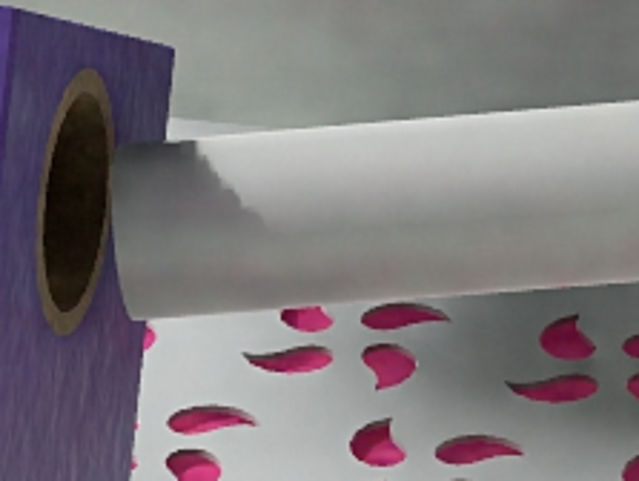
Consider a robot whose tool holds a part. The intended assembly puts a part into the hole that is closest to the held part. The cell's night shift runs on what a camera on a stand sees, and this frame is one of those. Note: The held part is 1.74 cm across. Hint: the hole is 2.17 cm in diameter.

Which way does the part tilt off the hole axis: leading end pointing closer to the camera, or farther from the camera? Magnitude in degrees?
6° closer

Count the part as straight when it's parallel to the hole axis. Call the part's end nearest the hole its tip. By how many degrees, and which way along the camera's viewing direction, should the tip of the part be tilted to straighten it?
6° away from the camera

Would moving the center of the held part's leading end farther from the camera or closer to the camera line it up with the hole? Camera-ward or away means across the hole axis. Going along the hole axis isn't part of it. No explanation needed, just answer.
closer

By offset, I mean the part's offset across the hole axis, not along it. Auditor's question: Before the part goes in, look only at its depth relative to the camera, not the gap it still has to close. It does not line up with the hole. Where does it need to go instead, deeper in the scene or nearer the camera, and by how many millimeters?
Nearer the camera, 1.8 mm

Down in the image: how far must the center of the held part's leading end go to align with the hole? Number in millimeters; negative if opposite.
-2.5

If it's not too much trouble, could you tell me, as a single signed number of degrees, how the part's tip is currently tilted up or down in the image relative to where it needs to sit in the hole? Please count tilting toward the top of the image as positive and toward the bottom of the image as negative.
-10°

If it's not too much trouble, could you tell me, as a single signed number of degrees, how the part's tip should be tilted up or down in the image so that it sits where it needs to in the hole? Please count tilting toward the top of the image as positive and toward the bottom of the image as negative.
+10°
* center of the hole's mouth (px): (76, 202)
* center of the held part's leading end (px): (127, 232)
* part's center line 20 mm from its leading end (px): (328, 216)
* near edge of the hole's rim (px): (45, 198)
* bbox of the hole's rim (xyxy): [43, 91, 108, 312]
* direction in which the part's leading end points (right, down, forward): [-0.99, 0.09, 0.13]
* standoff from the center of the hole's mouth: 5.0 mm
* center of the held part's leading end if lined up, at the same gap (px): (125, 207)
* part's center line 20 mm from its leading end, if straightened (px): (324, 252)
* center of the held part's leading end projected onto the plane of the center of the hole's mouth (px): (78, 227)
